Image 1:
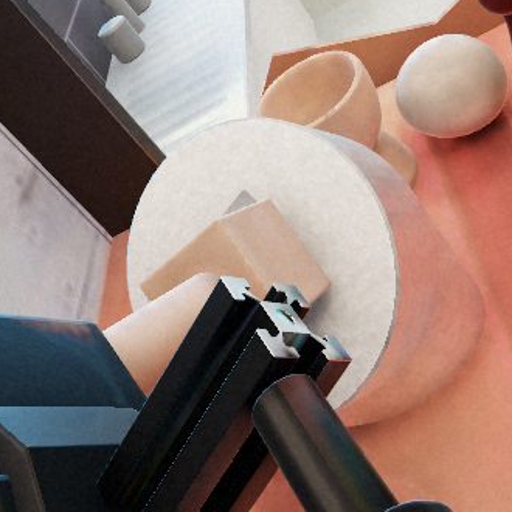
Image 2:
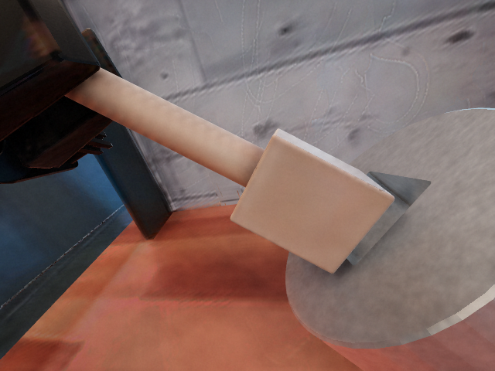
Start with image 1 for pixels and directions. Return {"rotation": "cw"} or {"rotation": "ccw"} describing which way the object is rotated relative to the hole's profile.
{"rotation": "cw"}

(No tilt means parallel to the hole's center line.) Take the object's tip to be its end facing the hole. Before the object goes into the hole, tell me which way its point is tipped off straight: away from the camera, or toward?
Away

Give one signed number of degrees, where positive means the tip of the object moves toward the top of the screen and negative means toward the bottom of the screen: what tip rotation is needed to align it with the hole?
-10

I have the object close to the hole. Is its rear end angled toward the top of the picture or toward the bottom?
Bottom

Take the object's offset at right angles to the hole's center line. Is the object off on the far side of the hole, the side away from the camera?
No

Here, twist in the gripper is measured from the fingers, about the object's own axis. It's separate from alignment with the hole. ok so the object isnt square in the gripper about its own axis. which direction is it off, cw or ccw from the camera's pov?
cw
